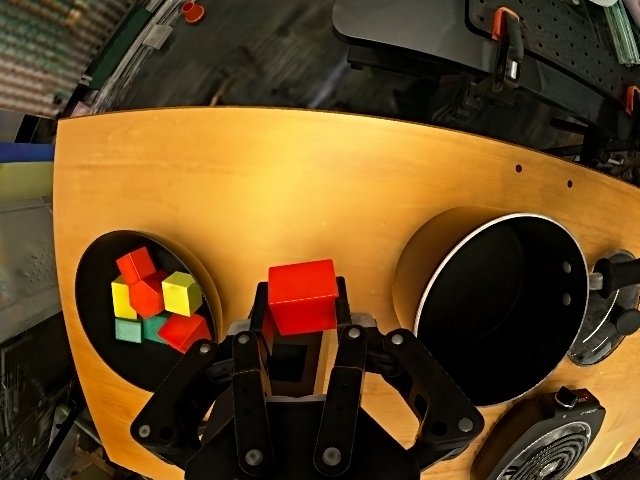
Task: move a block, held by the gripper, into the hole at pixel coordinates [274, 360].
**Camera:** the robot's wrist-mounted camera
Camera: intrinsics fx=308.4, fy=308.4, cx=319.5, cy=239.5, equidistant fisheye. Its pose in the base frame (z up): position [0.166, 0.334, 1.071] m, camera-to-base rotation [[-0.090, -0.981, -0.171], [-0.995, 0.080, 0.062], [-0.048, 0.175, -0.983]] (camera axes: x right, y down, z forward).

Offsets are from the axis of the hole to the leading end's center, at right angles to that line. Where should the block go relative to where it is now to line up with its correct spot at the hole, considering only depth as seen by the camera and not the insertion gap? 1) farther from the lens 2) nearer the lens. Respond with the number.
2
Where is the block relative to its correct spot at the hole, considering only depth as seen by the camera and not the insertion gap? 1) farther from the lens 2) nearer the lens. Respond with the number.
1
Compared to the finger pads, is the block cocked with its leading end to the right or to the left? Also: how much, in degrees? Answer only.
1 degree right
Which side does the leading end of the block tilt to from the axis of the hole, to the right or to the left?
Right
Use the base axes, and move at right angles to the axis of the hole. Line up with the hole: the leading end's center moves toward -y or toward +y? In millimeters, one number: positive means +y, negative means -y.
27.0
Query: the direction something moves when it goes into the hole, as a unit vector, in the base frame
[-0.93, 0.00, -0.36]
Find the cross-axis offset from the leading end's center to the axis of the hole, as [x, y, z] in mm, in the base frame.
[-4.2, 27.0, 10.8]
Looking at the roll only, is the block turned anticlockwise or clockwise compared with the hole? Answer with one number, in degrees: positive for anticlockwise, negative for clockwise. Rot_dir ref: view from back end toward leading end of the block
12
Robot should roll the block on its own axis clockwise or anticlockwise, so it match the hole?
clockwise
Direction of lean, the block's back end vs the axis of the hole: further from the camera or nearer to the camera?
Nearer
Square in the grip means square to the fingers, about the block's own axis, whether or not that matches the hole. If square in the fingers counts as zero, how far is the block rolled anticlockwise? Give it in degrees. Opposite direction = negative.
4
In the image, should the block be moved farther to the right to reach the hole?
No
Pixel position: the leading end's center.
[309, 315]
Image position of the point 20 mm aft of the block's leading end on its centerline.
[305, 296]
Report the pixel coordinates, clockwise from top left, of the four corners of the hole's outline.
[251, 341], [307, 345], [300, 382], [238, 376]
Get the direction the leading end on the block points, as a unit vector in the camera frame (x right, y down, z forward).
[0.09, 0.71, 0.70]
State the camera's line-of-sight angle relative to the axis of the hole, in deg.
39
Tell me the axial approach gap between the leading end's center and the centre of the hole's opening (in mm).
30.8
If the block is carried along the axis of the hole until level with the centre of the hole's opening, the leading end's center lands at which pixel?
[314, 346]
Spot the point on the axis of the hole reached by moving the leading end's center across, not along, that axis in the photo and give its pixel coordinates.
[263, 330]
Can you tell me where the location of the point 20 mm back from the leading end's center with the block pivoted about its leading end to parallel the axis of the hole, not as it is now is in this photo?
[304, 290]
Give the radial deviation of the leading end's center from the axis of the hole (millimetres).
29.4
